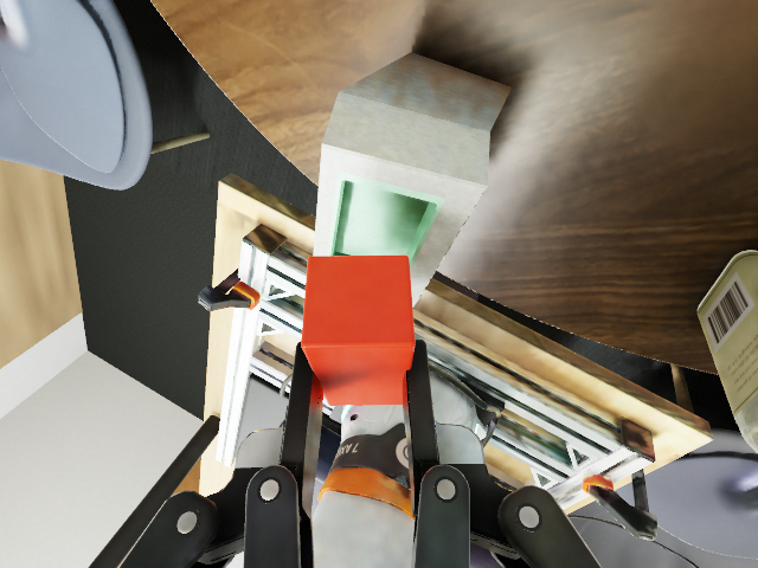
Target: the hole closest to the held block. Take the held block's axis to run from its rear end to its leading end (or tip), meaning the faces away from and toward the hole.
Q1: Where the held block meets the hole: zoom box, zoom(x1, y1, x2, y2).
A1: zoom(200, 50, 570, 420)
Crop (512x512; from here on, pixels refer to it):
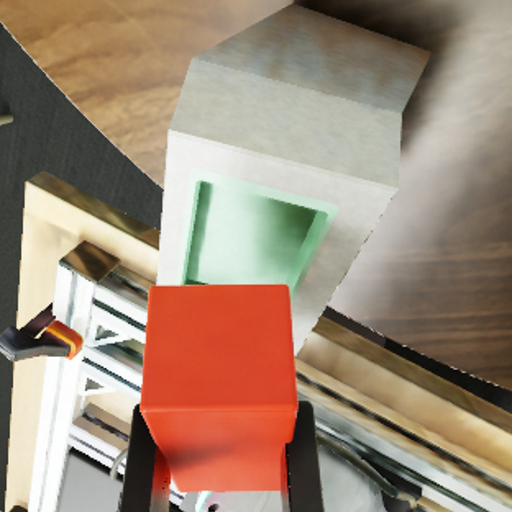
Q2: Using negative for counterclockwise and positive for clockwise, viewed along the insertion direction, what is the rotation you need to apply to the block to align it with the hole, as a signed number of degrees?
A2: +11.1°
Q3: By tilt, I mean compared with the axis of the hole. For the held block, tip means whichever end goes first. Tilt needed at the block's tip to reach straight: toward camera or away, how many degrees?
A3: Toward, 2.1°
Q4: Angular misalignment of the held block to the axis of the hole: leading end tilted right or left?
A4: left
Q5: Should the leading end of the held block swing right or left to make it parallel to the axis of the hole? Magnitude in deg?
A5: right, 9.6°
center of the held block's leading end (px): (225, 349)
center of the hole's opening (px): (241, 269)
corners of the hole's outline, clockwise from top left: (196, 179), (329, 212), (272, 332), (177, 310)
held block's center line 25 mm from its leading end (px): (224, 445)
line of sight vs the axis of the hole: 55.7°
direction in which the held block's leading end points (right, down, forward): [-0.01, -0.86, 0.51]
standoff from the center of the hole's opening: 24.8 mm
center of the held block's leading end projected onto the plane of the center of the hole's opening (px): (241, 269)
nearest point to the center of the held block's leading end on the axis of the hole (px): (224, 349)
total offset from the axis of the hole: 0.2 mm
